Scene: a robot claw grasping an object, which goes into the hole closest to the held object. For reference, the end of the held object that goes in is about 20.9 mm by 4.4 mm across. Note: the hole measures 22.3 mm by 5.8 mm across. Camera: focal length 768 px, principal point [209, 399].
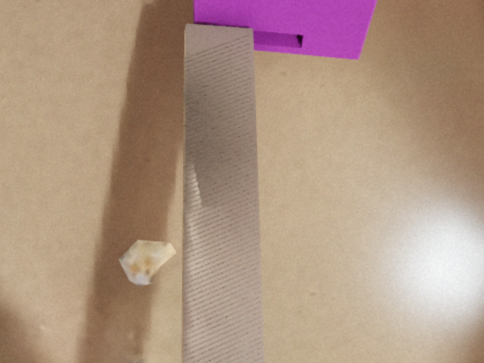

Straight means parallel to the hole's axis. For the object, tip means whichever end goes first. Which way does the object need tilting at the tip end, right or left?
Right
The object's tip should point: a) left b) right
b
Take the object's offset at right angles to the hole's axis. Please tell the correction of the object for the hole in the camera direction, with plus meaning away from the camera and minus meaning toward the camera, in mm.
+5.6 mm
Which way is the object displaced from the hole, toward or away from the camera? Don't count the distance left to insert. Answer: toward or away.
toward
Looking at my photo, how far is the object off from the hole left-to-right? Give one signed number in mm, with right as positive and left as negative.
-13.9 mm
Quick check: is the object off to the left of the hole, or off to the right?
It's off to the left.
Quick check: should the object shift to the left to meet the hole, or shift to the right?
It should shift to the right.
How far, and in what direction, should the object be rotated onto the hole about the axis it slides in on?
10 degrees counterclockwise
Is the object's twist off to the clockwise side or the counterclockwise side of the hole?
clockwise
